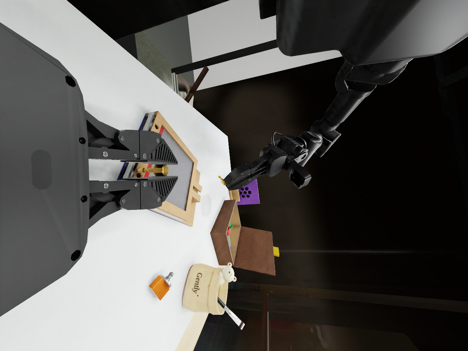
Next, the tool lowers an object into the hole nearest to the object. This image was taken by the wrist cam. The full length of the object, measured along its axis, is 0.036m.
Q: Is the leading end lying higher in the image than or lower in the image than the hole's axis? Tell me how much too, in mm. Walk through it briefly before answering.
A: Leading end at [138, 170], hole at [139, 175]
Gap along the axis ≈ 1.1 mm
Pushed straight in, it lands at [137, 170]
Its miss has a component of 5.4 px toward the top of the picture
Scale that way ≈ 0.78 px/mm
Offset = 5.4 / 0.78 = 6.9 mm
=> 6.9 mm higher
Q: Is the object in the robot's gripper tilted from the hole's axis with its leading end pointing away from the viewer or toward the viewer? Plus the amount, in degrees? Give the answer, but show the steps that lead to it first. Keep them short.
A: If it were straight, the object would be seen about 46° from end-on
It's seen about 56° from end-on
Its tail end leans 56 - 46 = 10° away from the viewer, so its leading end points toward the viewer
=> 10° toward
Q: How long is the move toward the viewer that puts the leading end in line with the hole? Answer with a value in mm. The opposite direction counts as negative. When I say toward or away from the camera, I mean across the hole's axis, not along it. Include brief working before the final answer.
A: Leading end at [138, 170], hole at [139, 175]
Gap along the axis ≈ 1.1 mm
Pushed straight in, it lands at [137, 170]
Its miss has a component of 1.0 px toward the viewer
Scale that way ≈ 0.63 px/mm
Offset = 1.0 / 0.63 = 1.6 mm
=> -1.6
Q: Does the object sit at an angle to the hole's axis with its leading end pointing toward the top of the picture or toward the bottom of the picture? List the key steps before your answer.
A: Leading end at [138, 170]
30 mm back along its center line: [161, 170]
If it were straight, that would be at [158, 167]
The difference has a component of 2.9 px toward the bottom of the picture
At about 0.8 px/mm, that's 2.9 / 0.8 = 3.6 mm
Its tail end leans asin(3.6 / 30) = 7° that way, so its leading end points toward the top of the picture
=> Up
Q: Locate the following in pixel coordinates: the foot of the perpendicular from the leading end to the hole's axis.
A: [140, 175]
